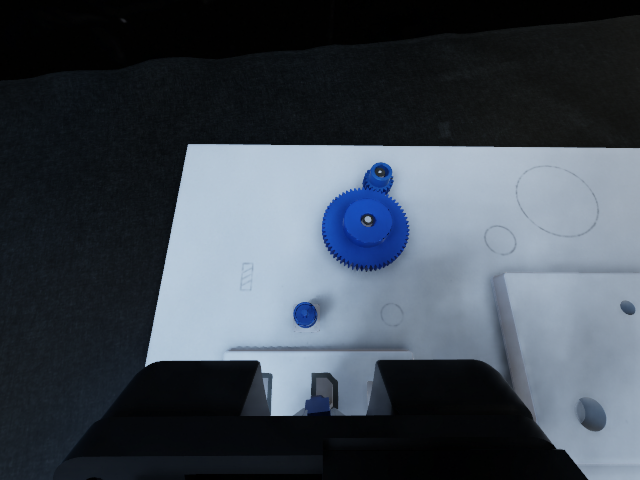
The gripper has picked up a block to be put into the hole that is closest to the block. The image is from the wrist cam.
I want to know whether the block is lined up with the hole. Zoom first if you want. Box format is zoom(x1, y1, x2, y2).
zoom(250, 360, 360, 470)
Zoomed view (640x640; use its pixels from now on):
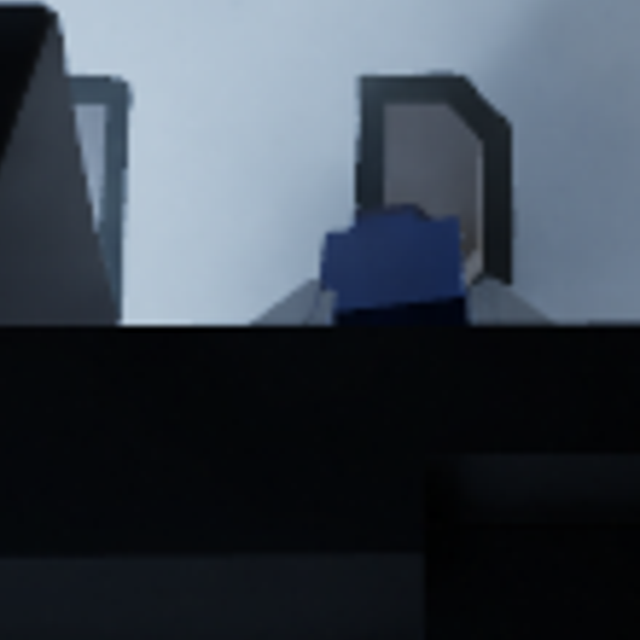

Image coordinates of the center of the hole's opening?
(433, 206)

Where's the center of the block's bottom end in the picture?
(403, 298)

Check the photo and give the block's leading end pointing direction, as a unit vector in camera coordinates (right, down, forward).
[0.00, 0.14, 0.99]

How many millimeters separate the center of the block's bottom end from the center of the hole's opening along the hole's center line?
Hard to tell from nearly end-on: probably 7 to 27 mm. A look from the side would help.

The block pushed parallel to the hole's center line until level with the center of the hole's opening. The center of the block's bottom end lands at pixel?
(402, 277)

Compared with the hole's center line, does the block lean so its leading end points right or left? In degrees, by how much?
Hard to tell from this view: somewhere between 5° left and 27° right. I'd look again from closer, or from another side.

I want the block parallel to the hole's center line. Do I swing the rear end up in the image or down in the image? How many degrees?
Can't tell exactly from this view: somewhere between 30° up and 2° up. A closer look or another angle would help.

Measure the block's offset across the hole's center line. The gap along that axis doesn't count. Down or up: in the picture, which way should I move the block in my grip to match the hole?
up

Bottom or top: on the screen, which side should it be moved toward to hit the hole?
top

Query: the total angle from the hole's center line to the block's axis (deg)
12
